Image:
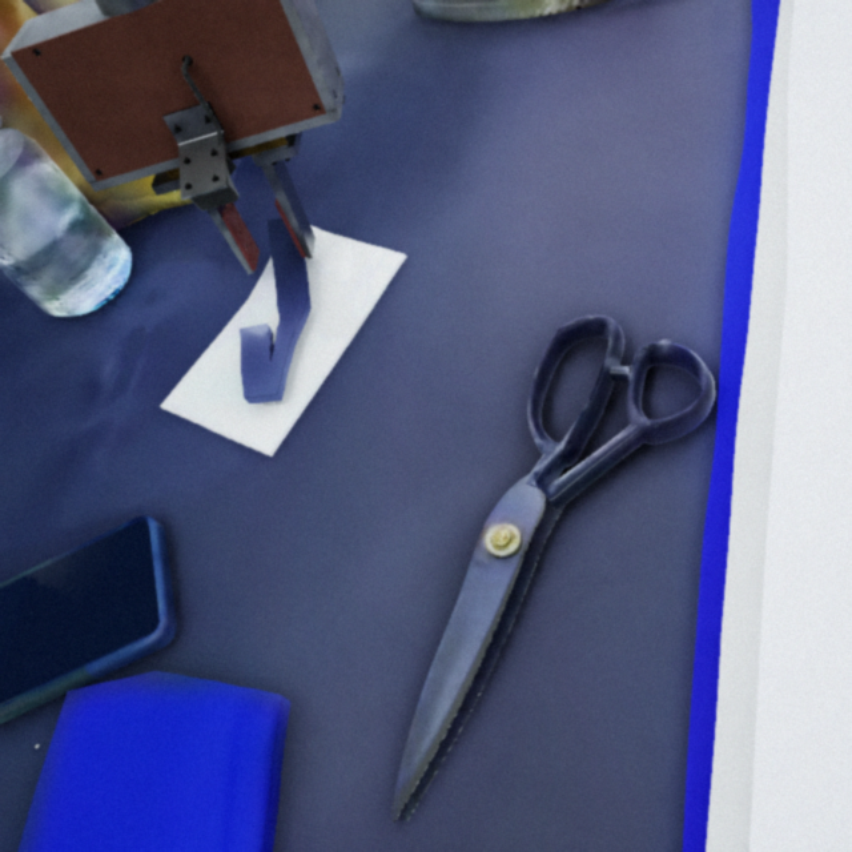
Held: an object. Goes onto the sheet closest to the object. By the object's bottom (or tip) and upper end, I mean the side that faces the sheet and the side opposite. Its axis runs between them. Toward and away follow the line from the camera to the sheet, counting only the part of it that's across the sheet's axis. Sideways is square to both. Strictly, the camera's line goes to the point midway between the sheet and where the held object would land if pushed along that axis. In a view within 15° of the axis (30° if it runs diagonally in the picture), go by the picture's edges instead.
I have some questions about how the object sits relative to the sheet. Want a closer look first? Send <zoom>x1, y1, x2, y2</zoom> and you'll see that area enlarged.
<zoom>100, 120, 530, 550</zoom>
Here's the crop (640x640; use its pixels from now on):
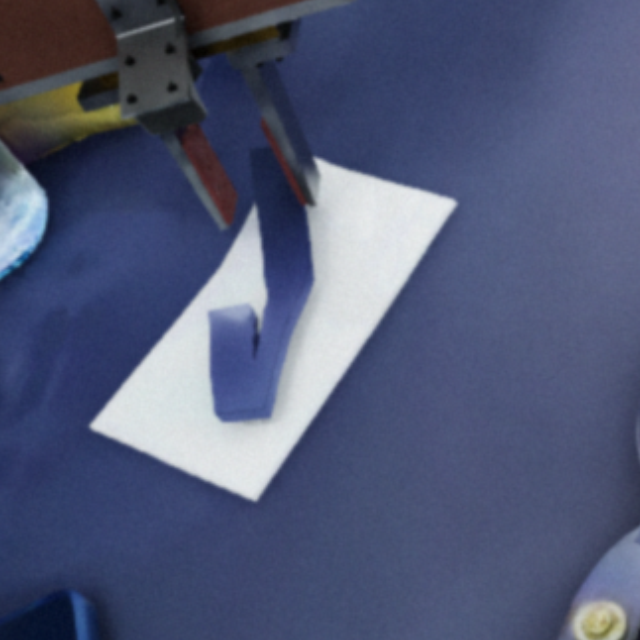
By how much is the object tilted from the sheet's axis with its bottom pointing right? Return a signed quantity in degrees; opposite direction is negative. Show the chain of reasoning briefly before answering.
Bottom at (270, 277)
10 mm back along its center line: (259, 261)
If it were straight, that would be at (258, 261)
The difference has a component of 0.6 px right
At about 2.43 px/mm, that's 0.6 / 2.43 = 0.2 mm
Its upper end leans asin(0.2 / 10) = 1° that way, so its bottom points left
Answer: -1
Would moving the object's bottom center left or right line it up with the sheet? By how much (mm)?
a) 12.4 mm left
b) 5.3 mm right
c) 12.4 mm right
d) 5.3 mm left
d
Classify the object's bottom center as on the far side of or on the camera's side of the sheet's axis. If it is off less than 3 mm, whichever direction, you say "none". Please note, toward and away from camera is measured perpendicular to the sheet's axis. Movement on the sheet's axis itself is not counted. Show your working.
Bottom at (270, 277), sheet at (273, 304)
Gap along the axis ≈ 7.9 mm
Pushed straight on, it lands at (278, 289)
Its miss has a component of 9.1 px away from the camera
Scale that way ≈ 1.52 px/mm
Offset = 9.1 / 1.52 = 6.0 mm
Answer: Far side
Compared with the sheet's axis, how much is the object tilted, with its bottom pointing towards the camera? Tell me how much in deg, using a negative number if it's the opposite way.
-3
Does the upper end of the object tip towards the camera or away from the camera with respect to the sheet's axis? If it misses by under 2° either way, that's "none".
Towards
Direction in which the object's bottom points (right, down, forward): [0.28, 0.53, 0.80]
